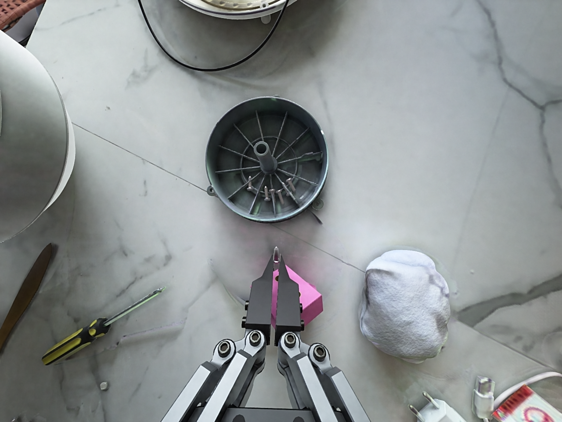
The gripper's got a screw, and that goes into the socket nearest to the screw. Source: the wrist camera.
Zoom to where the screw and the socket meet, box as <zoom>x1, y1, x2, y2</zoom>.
<zoom>240, 210, 340, 310</zoom>
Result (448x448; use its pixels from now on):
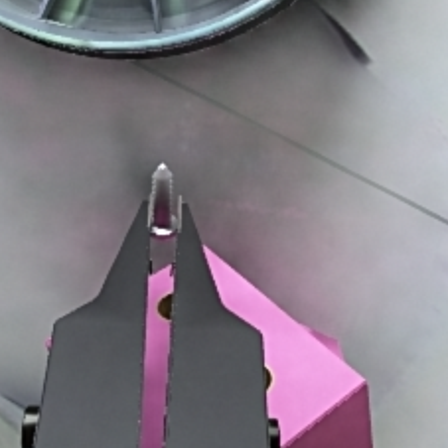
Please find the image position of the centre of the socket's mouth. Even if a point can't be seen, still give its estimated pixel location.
(175, 305)
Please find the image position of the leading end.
(162, 233)
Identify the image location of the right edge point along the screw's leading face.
(179, 231)
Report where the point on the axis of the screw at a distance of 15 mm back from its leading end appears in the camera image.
(162, 165)
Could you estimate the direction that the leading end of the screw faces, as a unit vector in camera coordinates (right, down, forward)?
[-0.01, 0.90, 0.44]
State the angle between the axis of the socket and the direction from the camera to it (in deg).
46.4°
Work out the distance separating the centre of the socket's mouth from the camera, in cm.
16.3 cm
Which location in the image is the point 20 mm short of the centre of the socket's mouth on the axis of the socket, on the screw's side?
(158, 219)
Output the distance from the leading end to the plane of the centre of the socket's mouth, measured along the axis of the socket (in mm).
14.1 mm
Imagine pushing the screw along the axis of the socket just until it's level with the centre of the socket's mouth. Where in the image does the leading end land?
(174, 292)
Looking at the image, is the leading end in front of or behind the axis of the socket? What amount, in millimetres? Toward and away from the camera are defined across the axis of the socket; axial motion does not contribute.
Behind, 3.4 mm
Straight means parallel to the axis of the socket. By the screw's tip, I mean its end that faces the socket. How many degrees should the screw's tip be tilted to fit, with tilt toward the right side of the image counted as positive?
8.8°
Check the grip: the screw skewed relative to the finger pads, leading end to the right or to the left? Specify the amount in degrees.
Right, 2.7°
